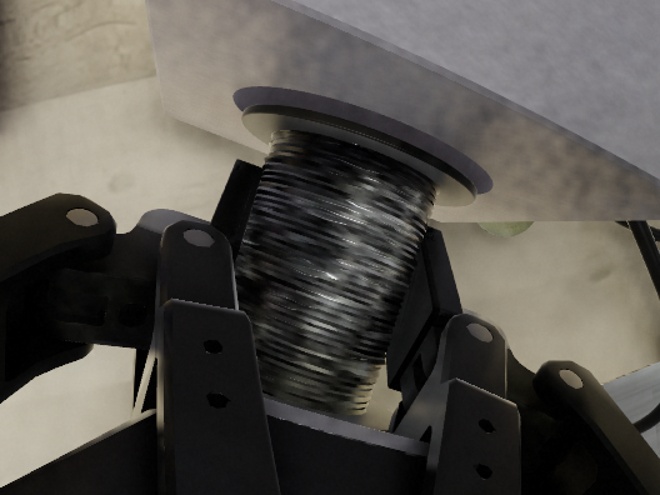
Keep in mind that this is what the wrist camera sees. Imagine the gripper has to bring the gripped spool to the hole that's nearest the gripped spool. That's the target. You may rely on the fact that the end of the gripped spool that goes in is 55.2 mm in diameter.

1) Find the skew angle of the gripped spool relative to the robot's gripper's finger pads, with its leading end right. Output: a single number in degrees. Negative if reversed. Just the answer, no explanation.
1
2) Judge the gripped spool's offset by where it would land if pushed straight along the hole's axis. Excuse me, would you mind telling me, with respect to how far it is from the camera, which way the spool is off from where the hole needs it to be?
Too far from the camera
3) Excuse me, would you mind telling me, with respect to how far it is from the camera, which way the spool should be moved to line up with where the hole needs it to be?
Nearer the camera
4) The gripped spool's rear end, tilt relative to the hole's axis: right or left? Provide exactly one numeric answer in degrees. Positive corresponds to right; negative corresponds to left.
0
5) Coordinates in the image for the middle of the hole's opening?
[361, 145]
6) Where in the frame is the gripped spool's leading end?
[359, 155]
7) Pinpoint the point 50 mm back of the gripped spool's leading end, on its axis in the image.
[284, 368]
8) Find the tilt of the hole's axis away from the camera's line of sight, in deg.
78 degrees
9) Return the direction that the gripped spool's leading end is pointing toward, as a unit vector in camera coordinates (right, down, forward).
[0.33, -0.94, 0.11]
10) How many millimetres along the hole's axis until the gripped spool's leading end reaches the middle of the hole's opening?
0.9 mm
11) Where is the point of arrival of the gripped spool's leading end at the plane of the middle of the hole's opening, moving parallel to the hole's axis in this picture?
[360, 152]
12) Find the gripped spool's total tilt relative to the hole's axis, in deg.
0 degrees
